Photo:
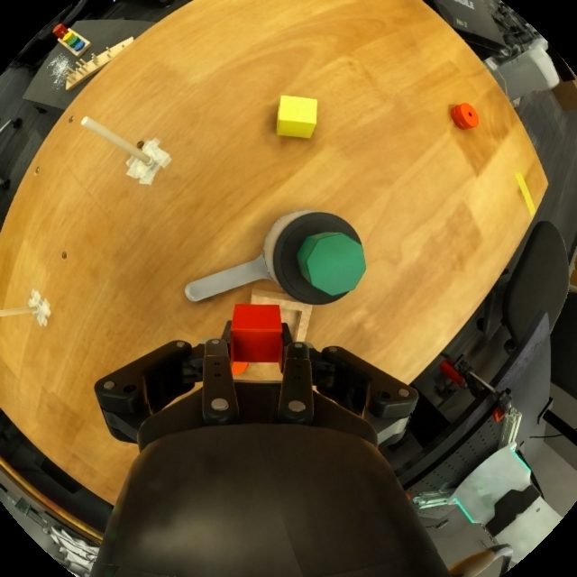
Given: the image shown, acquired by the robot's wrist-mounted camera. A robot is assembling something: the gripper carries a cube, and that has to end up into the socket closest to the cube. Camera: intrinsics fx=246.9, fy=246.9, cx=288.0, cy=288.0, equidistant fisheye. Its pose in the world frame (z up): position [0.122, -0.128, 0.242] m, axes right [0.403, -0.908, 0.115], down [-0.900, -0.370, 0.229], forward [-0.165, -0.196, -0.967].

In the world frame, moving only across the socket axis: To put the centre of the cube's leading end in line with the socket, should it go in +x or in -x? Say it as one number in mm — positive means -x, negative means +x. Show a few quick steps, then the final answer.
Move right ≈ 17.9 mm, along [0.48, -0.88, 0.00]
Move away from the camera ≈ 22.9 mm, along [-0.88, -0.48, 0.00]
x: 17.9 × 0.48 + 22.9 × -0.88 = -11.6 mm
Answer: 11.6
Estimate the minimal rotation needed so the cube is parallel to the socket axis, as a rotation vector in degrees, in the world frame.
[-4, 12, 0]
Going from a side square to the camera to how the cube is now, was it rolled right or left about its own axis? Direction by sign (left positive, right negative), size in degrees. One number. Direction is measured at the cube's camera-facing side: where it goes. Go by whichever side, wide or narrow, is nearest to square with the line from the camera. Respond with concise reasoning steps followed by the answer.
Across its leading end, its midline runs from (235, 319) to (278, 320)
Square to the camera, that would run from (235, 319) to (278, 320)
So it's rolled about 0°
Answer: 0
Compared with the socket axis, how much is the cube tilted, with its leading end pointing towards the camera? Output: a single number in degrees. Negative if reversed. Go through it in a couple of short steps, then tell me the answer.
Leading end at (257, 319)
30 mm back along its center line: (256, 344)
If it were straight, that would be at (256, 336)
The difference has a component of 9.0 px away from the camera
At about 1.39 px/mm, that's 9.0 / 1.39 = 6.5 mm
Its rear end leans asin(6.5 / 30) = 13° that way, so its leading end points towards the camera
Answer: 13
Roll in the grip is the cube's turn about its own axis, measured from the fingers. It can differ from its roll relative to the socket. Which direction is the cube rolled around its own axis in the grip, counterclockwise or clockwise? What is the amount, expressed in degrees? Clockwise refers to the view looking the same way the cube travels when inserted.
counterclockwise, 2°
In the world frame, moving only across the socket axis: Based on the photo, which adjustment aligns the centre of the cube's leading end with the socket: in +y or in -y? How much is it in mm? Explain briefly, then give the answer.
Move right ≈ 17.9 mm, along [0.48, -0.88, 0.00]
Move away from the camera ≈ 22.9 mm, along [-0.88, -0.48, 0.00]
y: 17.9 × -0.88 + 22.9 × -0.48 = -26.7 mm
Answer: -y, 26.7 mm
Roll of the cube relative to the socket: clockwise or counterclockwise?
counterclockwise
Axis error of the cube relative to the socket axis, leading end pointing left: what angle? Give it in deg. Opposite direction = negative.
-2
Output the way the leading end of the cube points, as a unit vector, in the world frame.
[0.20, 0.08, -0.98]
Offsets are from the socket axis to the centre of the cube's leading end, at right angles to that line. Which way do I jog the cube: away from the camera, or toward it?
away
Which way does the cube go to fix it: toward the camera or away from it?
Away from the camera, 22.9 mm.
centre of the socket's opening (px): (279, 325)
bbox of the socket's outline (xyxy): [256, 305, 302, 343]
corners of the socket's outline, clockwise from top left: (261, 305), (302, 311), (295, 343), (256, 338)
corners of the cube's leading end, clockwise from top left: (234, 302), (279, 303), (277, 335), (235, 334)
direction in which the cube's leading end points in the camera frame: [-0.10, -0.44, 0.89]
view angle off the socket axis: 22°
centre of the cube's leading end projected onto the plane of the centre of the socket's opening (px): (257, 304)
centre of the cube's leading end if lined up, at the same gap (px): (283, 343)
